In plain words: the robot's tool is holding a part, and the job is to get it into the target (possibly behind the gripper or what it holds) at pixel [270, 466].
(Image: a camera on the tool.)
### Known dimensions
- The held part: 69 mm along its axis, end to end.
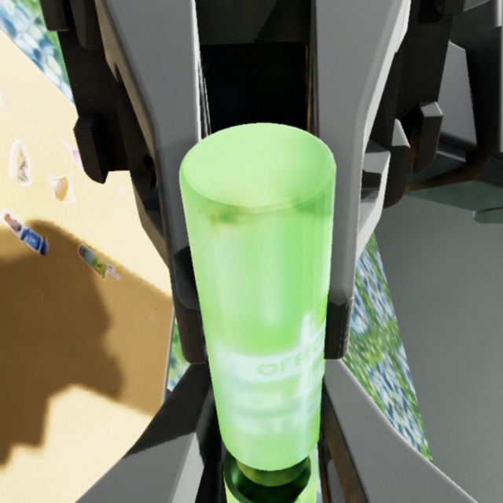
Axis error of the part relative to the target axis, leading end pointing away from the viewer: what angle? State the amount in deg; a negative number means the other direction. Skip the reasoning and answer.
+1

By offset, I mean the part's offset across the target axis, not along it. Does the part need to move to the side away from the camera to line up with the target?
No

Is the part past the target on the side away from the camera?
Yes

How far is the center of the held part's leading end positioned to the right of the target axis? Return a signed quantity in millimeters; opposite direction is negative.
+0.3

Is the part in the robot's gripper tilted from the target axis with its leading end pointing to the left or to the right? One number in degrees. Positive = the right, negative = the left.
+1

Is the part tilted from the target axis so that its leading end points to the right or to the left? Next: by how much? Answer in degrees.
Right, 1°

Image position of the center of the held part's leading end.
(272, 450)

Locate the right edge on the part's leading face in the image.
(309, 449)

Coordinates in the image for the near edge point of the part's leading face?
(273, 486)

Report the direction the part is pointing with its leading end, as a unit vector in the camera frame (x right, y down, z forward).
[0.05, 0.73, 0.68]

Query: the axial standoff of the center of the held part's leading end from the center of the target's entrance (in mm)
2.8 mm

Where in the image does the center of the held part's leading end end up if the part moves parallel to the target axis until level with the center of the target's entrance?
(272, 457)

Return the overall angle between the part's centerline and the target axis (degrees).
1°
